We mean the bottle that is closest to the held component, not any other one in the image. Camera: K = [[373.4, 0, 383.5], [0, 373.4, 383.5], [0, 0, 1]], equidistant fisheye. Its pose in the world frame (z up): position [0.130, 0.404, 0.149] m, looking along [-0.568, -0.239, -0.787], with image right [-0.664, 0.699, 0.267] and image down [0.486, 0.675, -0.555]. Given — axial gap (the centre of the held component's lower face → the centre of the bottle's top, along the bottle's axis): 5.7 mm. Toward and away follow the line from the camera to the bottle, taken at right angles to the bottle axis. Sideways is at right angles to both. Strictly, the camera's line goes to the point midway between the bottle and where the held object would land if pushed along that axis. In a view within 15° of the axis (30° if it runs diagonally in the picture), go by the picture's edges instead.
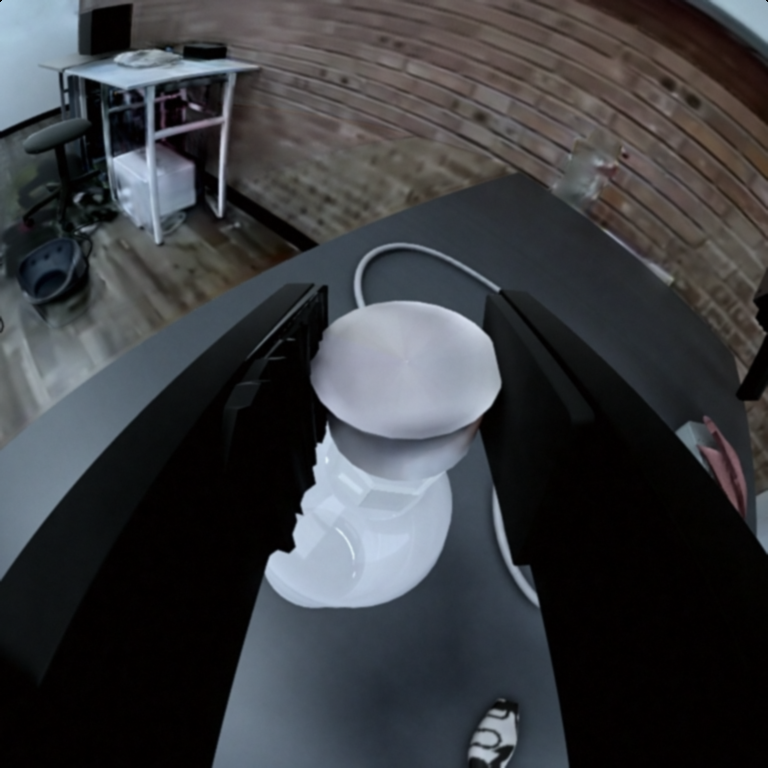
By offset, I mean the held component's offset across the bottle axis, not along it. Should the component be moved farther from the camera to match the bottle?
No

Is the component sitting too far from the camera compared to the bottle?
Yes

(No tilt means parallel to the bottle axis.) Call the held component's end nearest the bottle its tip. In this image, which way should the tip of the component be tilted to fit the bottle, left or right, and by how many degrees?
Left, 17 degrees

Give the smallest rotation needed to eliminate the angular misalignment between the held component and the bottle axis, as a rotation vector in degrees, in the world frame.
[-16, -6, 0]

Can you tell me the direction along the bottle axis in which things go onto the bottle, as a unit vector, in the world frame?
[0.00, 0.00, -1.00]

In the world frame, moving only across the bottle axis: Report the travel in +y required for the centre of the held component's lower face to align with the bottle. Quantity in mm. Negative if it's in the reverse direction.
2.4

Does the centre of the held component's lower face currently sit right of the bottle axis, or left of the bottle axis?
left

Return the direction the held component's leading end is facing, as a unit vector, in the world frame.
[-0.10, 0.28, -0.96]

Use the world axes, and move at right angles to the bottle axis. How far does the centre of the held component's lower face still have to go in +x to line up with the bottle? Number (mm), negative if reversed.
1.9

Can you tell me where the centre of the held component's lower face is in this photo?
[403, 414]

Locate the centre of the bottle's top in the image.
[397, 439]

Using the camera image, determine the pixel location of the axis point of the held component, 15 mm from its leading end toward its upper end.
[406, 363]

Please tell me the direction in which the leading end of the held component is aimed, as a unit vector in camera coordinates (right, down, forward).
[0.00, 0.67, 0.74]

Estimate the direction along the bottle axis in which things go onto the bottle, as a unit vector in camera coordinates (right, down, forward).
[-0.27, 0.56, 0.79]

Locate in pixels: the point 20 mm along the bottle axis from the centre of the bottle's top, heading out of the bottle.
[430, 389]

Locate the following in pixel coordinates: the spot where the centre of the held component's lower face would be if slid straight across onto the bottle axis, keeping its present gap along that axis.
[405, 427]

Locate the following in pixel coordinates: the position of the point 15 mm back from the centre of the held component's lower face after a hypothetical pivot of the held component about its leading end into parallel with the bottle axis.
[429, 373]

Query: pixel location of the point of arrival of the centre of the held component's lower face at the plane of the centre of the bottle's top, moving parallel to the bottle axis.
[395, 426]
